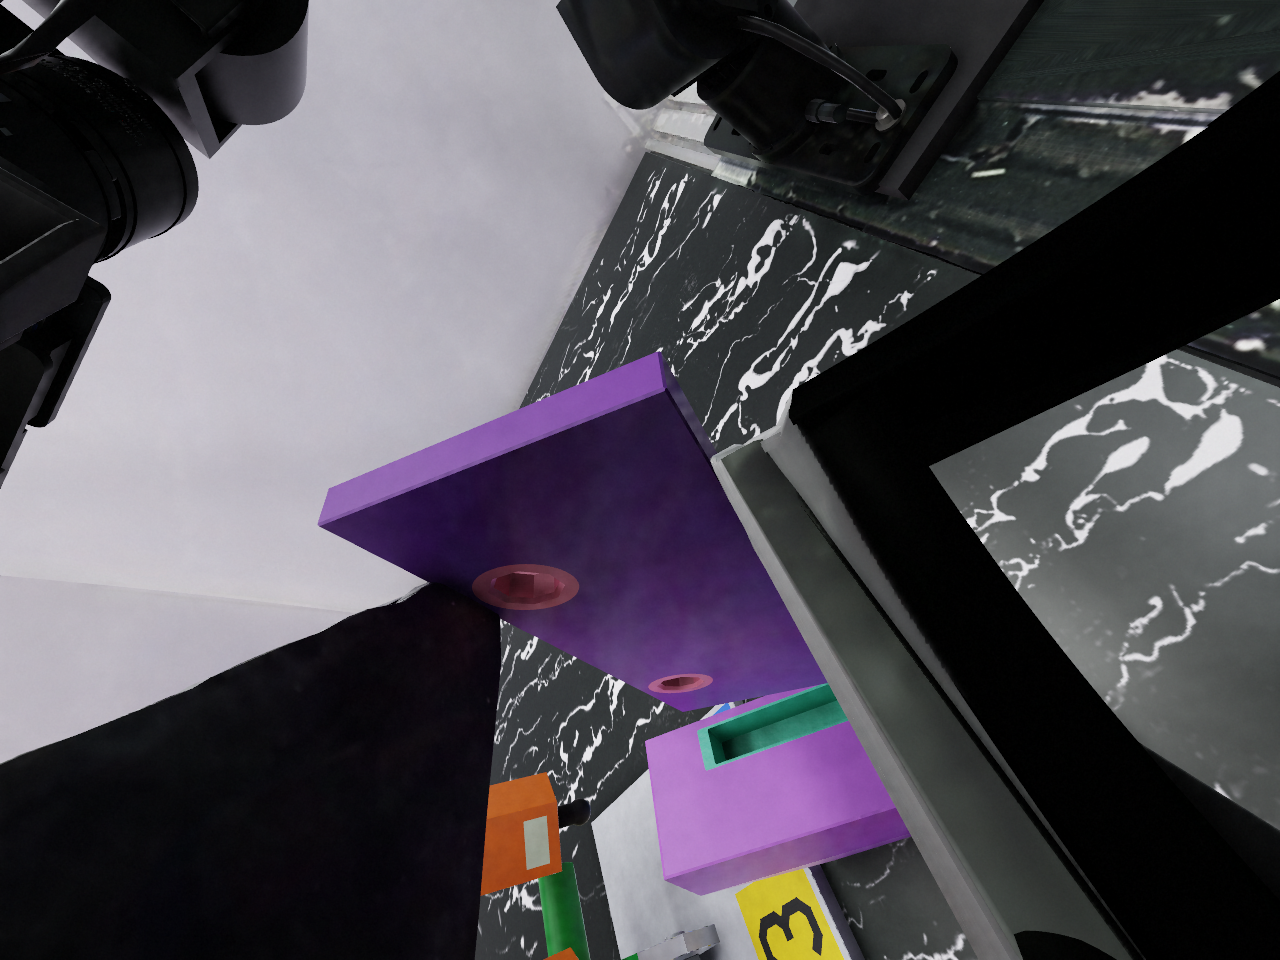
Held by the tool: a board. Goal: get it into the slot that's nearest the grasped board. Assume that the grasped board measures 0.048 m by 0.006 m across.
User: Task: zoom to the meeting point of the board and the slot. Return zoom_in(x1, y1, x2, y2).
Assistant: zoom_in(310, 170, 1000, 860)
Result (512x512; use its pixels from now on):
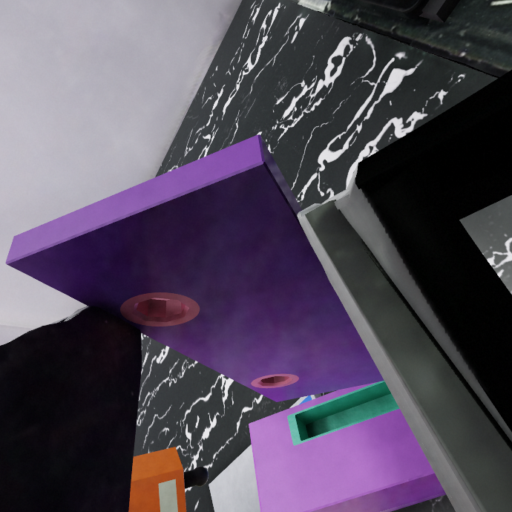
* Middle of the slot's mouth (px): (352, 407)
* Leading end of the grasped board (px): (330, 383)
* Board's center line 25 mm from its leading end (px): (312, 368)
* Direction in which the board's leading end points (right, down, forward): [0.42, 0.51, 0.75]
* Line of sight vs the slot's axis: 24.9°
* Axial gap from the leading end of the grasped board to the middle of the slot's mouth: 27.3 mm
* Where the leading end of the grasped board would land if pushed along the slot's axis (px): (350, 408)
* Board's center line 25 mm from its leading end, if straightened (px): (307, 355)
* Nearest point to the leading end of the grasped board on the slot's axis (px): (332, 382)
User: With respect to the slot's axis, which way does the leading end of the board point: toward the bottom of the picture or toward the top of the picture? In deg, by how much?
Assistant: 11.5° up
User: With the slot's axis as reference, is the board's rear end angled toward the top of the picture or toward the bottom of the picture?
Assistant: Down
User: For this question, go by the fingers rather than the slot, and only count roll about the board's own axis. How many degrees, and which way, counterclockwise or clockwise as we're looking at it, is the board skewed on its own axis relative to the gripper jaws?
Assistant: 9.3 degrees clockwise
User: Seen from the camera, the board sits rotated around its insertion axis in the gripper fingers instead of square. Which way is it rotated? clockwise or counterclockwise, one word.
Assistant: clockwise
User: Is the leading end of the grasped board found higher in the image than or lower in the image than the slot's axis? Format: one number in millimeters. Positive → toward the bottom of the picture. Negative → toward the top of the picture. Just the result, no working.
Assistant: 0.1
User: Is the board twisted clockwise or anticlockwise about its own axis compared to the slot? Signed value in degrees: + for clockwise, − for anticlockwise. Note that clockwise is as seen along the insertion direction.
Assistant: 8.5
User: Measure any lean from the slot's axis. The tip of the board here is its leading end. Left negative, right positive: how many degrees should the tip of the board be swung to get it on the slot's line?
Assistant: 2.4°
